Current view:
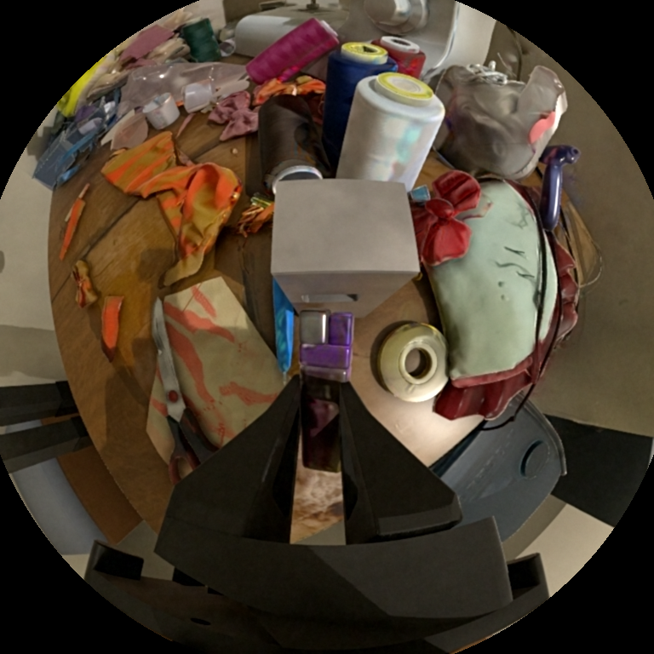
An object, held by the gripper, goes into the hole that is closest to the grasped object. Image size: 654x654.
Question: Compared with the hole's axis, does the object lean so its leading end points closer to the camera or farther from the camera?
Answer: closer

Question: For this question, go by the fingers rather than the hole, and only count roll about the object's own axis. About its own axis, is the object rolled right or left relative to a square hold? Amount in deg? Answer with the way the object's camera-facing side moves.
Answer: left, 11 degrees

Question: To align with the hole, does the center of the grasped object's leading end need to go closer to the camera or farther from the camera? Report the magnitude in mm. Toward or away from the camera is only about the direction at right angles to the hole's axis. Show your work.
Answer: Leading end at (326, 309), hole at (331, 298)
Gap along the axis ≈ 5.8 mm
Pushed straight in, it lands at (326, 295)
Its miss has a component of 2.8 px closer to the camera
Scale that way ≈ 0.5 px/mm
Offset = 2.8 / 0.5 = 5.6 mm
So: farther, 5.6 mm

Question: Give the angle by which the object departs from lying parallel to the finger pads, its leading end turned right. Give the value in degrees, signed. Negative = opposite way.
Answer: 1

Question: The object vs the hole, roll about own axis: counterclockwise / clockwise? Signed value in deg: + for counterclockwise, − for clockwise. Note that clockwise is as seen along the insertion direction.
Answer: 12

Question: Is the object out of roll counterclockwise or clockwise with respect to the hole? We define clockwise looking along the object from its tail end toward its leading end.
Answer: counterclockwise

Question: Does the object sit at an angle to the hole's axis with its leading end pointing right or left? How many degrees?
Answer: right, 3 degrees

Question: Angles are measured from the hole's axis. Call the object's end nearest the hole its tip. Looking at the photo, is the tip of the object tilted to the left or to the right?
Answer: To the right.
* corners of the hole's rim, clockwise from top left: (300, 295), (362, 293), (357, 301), (303, 302)
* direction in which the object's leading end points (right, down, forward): [0.03, -0.99, -0.17]
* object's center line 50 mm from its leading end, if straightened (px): (330, 428)
